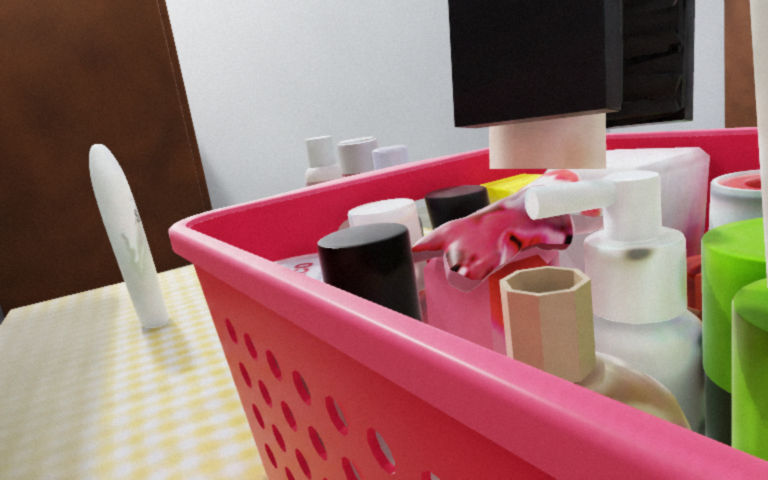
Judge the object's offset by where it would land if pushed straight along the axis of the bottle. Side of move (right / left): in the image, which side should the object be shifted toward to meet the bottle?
Left
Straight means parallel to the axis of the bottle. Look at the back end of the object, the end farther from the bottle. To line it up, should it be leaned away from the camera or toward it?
Toward it
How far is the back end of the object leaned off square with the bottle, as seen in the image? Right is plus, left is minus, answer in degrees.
6°
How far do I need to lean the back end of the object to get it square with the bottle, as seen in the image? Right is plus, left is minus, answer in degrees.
-6°
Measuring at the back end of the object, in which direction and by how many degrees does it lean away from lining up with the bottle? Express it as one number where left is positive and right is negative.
-6°
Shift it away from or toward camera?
Away
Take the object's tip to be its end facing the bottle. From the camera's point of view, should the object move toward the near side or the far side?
Toward the far side.
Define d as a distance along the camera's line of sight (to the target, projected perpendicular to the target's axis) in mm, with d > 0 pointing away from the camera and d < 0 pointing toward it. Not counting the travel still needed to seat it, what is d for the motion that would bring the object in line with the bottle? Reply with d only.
2.7
